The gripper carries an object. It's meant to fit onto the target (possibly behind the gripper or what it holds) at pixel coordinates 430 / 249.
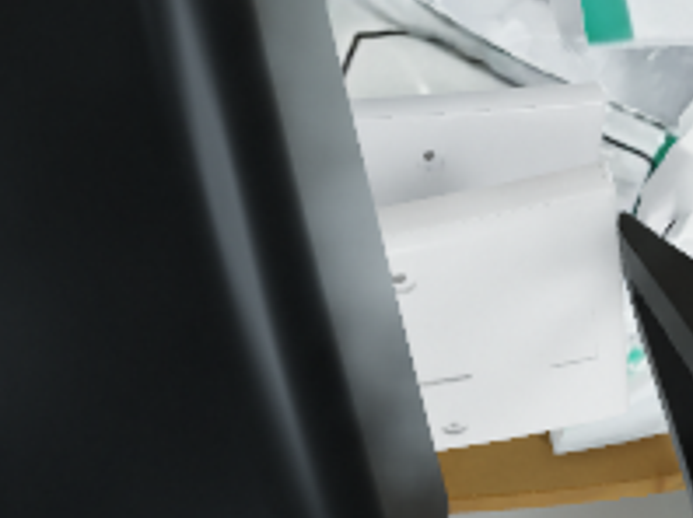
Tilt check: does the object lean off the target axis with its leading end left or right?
Right

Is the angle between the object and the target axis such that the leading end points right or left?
Right

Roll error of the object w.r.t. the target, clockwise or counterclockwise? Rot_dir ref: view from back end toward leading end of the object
Counterclockwise

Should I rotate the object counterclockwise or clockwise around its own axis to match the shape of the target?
Clockwise

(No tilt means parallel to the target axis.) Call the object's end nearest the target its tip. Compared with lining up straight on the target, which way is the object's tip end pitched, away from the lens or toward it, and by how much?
Toward the lens, 3°

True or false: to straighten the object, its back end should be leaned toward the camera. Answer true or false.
true

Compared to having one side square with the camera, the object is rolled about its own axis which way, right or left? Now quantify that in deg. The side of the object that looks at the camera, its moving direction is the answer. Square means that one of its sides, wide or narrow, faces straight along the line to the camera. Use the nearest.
Left, 9°

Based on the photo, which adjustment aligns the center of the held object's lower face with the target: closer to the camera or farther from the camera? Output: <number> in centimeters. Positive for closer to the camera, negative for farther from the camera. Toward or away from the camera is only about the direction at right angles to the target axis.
-0.74

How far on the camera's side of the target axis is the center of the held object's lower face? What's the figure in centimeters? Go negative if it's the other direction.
+0.74
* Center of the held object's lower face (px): (428, 334)
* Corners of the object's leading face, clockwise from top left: (171, 243), (607, 159), (624, 389), (302, 444)
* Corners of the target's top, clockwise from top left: (251, 133), (607, 105), (565, 330), (283, 359)
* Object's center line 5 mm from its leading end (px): (429, 351)
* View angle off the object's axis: 55°
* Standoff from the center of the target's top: 3.37 cm
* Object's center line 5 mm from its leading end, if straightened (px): (431, 351)
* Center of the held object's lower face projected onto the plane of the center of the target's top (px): (409, 233)
